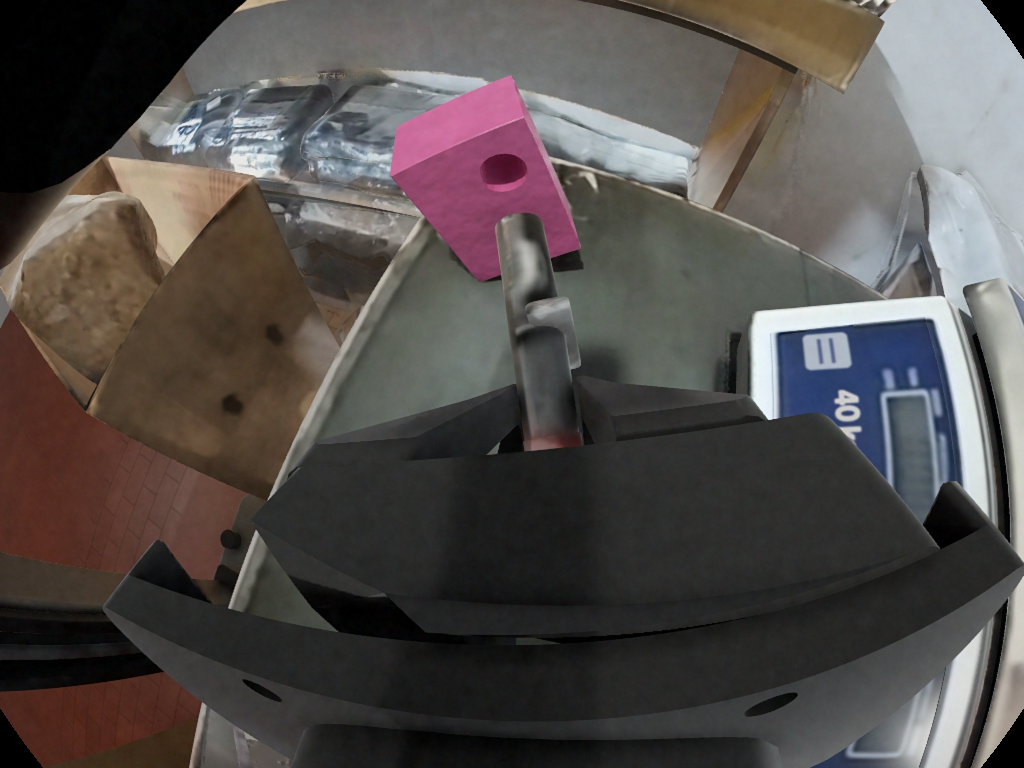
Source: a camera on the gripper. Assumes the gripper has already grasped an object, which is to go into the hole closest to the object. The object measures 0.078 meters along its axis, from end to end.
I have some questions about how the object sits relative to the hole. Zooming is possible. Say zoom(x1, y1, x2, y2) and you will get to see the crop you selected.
zoom(340, 120, 640, 420)
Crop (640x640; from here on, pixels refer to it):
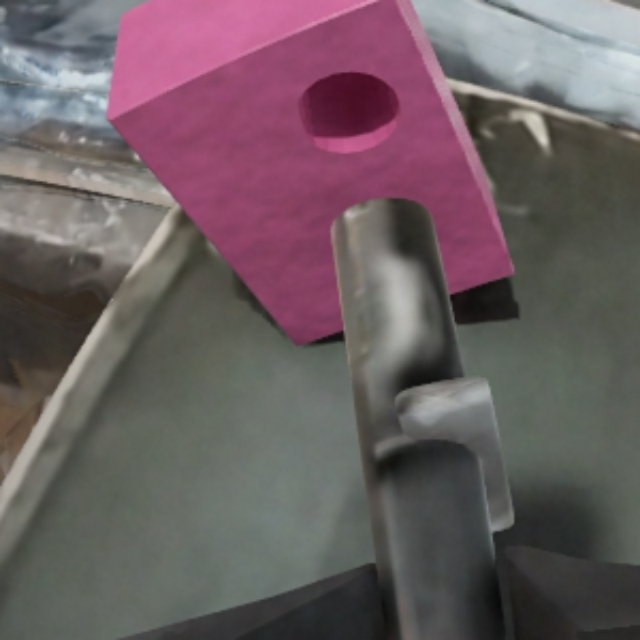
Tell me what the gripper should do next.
Swing the object's tail end 10° nearer to the camera, pivoting on its leading end. Shift the object 2.1 mm to the left. Then guide it straight in.
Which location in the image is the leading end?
(381, 225)
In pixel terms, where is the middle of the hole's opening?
(348, 113)
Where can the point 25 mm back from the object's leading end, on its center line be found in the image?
(404, 366)
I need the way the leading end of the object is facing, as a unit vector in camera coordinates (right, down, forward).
[-0.13, -0.96, 0.24]
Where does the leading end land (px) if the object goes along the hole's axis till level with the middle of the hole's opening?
(359, 113)
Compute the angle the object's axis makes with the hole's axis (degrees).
10
